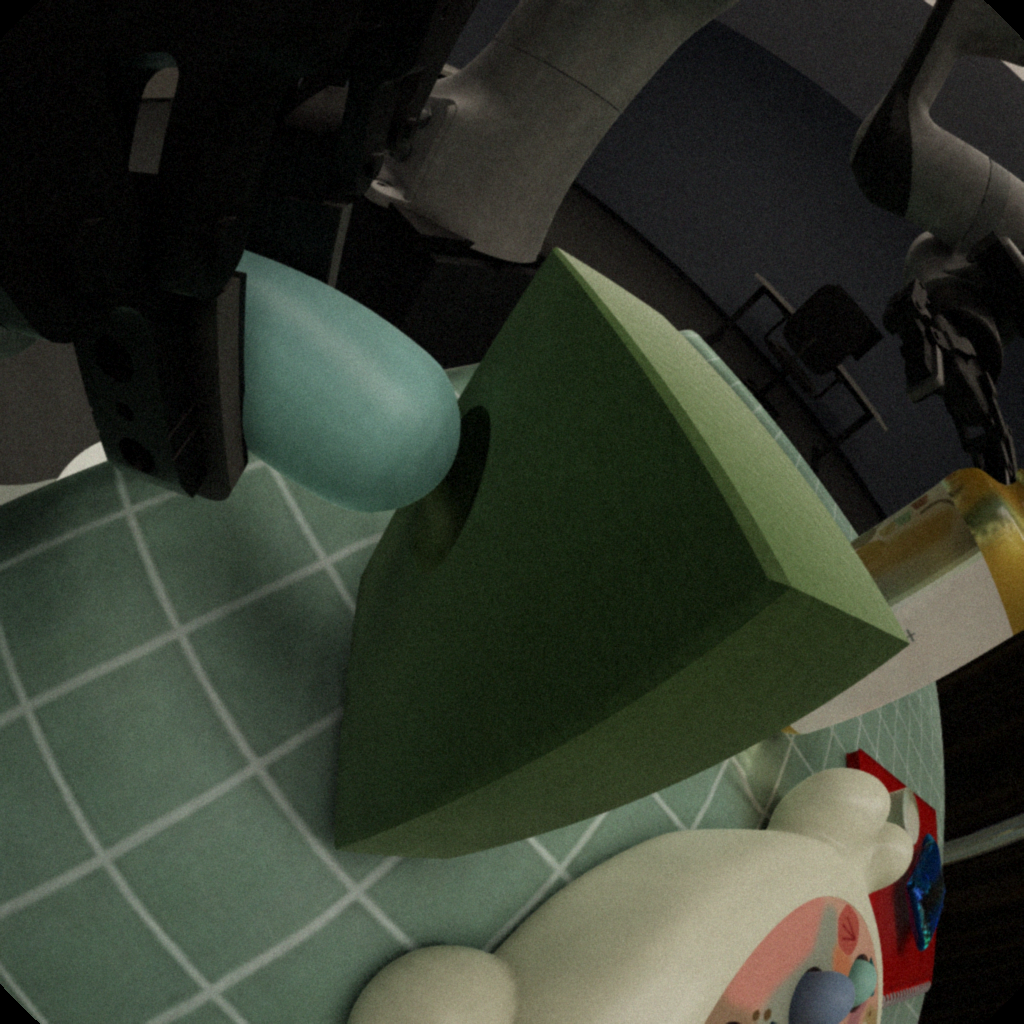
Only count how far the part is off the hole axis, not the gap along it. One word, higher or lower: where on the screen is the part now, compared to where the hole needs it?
higher
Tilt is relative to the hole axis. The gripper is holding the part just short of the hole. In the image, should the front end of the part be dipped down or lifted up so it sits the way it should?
up
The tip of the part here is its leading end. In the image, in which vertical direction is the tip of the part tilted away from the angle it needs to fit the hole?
Down
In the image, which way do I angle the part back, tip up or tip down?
Tip up
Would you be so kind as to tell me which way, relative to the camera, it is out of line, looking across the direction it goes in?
Away from the camera
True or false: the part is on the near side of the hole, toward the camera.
False
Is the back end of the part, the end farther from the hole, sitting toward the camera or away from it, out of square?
Toward the camera
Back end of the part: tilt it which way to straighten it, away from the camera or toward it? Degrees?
Away from the camera, 3°
